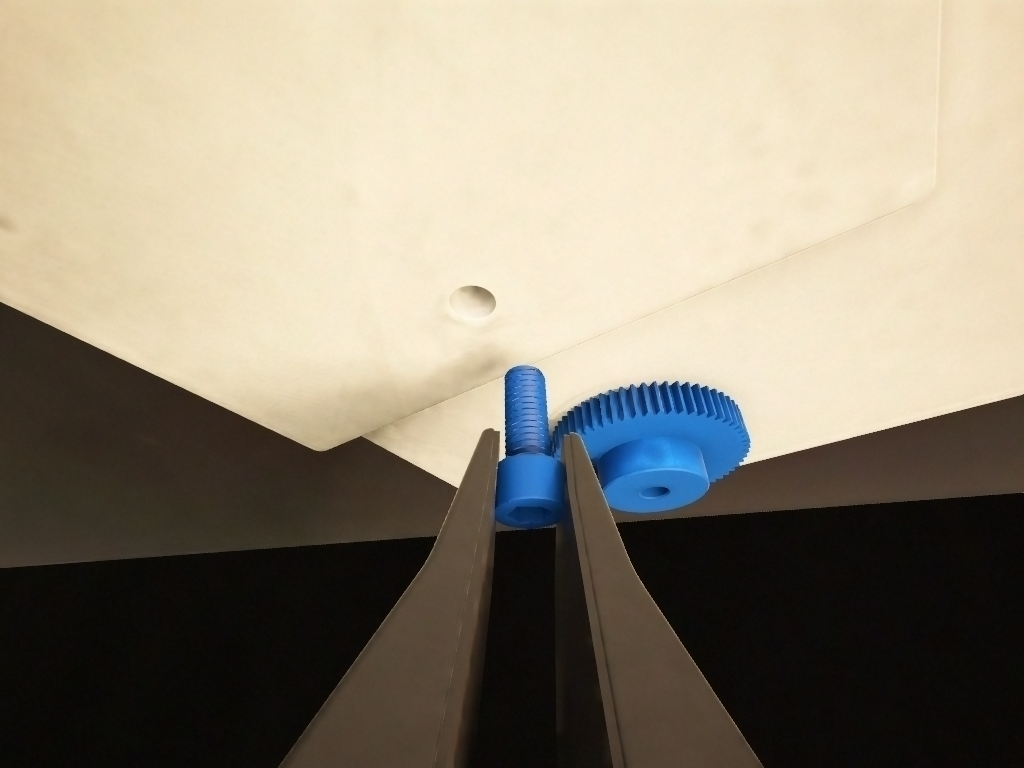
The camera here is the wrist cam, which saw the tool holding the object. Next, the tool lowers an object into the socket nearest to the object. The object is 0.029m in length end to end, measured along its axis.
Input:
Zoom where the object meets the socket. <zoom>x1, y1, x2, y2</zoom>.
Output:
<zoom>350, 190, 710, 550</zoom>
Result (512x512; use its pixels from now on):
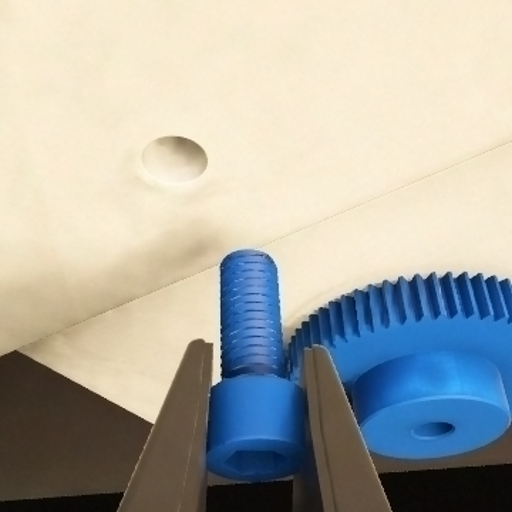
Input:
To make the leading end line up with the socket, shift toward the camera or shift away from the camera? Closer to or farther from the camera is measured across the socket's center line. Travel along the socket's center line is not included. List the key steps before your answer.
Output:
Leading end at [248, 267], socket at [174, 161]
Gap along the axis ≈ 10.8 mm
Pushed straight in, it lands at [246, 209]
Its miss has a component of 46.8 px away from the camera
Scale that way ≈ 4.85 px/mm
Offset = 46.8 / 4.85 = 9.6 mm
Final answer: Toward
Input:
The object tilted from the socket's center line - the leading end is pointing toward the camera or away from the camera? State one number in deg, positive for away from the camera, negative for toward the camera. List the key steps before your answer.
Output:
If it were straight, the object would be seen about 53° from end-on
It's seen about 52° from end-on
Its rear end leans 53 - 52 = 1° toward the camera, so its leading end points away from the camera
Final answer: 1
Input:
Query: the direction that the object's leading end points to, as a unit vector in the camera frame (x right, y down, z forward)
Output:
[-0.02, -0.79, 0.61]
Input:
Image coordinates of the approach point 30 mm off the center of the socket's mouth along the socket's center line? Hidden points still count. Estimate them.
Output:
[163, 351]
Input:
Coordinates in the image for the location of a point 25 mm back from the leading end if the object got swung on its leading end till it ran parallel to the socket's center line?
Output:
[253, 435]
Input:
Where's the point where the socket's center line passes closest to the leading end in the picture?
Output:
[171, 221]
